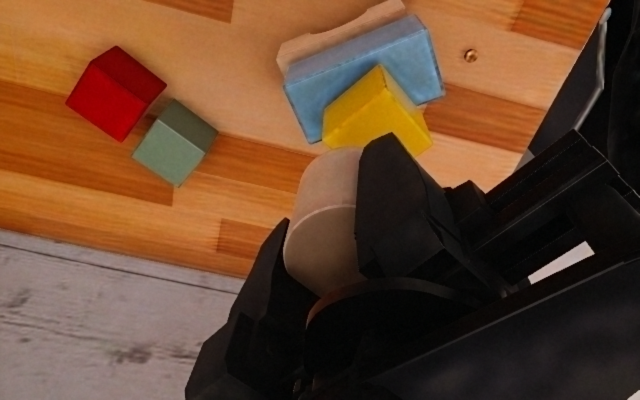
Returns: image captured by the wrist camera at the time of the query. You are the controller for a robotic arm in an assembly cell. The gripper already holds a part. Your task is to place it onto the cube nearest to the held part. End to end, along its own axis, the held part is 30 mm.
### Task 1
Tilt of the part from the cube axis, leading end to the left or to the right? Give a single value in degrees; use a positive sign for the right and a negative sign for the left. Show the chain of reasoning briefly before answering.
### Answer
Leading end at (351, 192)
30 mm back along its center line: (349, 259)
If it were straight, that would be at (354, 263)
The difference has a component of 4.7 px to the left
At about 4.48 px/mm, that's 4.7 / 4.48 = 1.0 mm
Its rear end leans asin(1.0 / 30) = 2° that way, so its leading end points to the right
So: 2
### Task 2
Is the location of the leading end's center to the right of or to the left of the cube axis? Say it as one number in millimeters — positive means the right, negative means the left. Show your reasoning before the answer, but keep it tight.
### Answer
Leading end at (351, 192), cube at (377, 143)
Gap along the axis ≈ 40.3 mm
Pushed straight on, it lands at (348, 131)
Its miss has a component of 27.7 px to the left
Scale that way ≈ 2.82 px/mm
Offset = 27.7 / 2.82 = 9.8 mm
So: -9.8
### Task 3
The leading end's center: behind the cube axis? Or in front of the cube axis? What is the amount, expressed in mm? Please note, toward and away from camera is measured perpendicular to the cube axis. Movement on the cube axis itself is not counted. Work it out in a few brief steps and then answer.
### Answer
Leading end at (351, 192), cube at (377, 143)
Gap along the axis ≈ 40.3 mm
Pushed straight on, it lands at (348, 131)
Its miss has a component of 15.1 px toward the viewer
Scale that way ≈ 2.55 px/mm
Offset = 15.1 / 2.55 = 5.9 mm
So: in front, 5.9 mm
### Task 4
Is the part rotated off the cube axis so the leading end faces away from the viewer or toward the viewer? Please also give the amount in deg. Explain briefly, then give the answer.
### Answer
Leading end at (351, 192)
30 mm back along its center line: (349, 259)
If it were straight, that would be at (354, 263)
The difference has a component of 4.4 px toward the viewer
At about 3.42 px/mm, that's 4.4 / 3.42 = 1.3 mm
Its rear end leans asin(1.3 / 30) = 2° that way, so its leading end points away from the viewer
So: away, 2°
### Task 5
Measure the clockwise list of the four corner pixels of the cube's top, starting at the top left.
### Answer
(320, 140), (386, 87), (435, 145), (370, 191)
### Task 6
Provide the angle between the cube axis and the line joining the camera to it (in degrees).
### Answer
27°
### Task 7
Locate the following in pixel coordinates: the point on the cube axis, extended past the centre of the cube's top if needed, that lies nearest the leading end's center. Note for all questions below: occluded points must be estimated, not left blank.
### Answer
(388, 206)
